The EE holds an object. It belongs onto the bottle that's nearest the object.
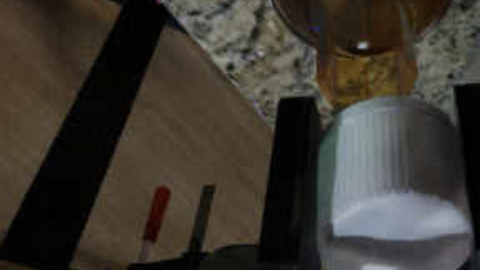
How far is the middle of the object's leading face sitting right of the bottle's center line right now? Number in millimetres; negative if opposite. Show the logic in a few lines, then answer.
Leading end at (388, 147), bottle at (367, 79)
Gap along the axis ≈ 24.6 mm
Pushed straight on, it lands at (380, 75)
Its miss has a component of 13.2 px right
Scale that way ≈ 3.99 px/mm
Offset = 13.2 / 3.99 = 3.3 mm
Answer: 3.3
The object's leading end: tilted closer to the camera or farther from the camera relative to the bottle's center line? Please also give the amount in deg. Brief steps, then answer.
If it were straight, the object would be seen about 46° from end-on
It's seen about 48° from end-on
Its rear end leans 48 - 46 = 2° farther from the camera, so its leading end points closer to the camera
Answer: Closer, 2 deg
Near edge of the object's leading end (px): (384, 95)
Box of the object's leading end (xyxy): [318, 95, 457, 192]
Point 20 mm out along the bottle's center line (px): (372, 136)
